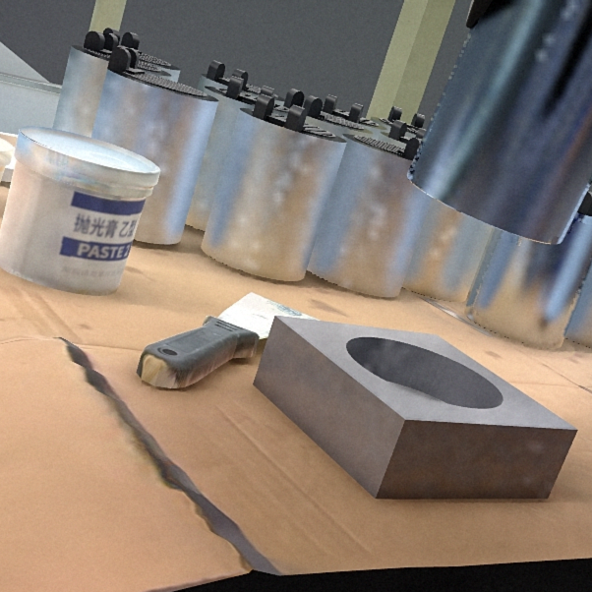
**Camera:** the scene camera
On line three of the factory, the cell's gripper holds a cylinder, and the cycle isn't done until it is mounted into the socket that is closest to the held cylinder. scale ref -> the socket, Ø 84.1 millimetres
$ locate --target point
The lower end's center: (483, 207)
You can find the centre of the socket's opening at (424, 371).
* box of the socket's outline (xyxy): [346, 337, 503, 408]
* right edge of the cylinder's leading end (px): (561, 241)
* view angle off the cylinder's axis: 81.0 deg
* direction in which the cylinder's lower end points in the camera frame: [-0.35, 0.86, 0.37]
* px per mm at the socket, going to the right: 2.0
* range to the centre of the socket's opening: 55.0 cm
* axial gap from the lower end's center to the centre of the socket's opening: 85.6 mm
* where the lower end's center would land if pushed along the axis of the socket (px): (424, 362)
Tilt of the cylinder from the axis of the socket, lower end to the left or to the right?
left
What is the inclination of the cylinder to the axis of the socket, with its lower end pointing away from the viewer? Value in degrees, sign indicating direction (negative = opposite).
2.3
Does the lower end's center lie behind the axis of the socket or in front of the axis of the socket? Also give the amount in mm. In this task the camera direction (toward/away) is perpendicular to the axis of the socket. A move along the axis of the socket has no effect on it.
15.2 mm behind
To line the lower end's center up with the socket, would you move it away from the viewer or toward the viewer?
toward
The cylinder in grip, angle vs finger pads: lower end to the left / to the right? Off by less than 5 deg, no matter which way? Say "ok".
ok
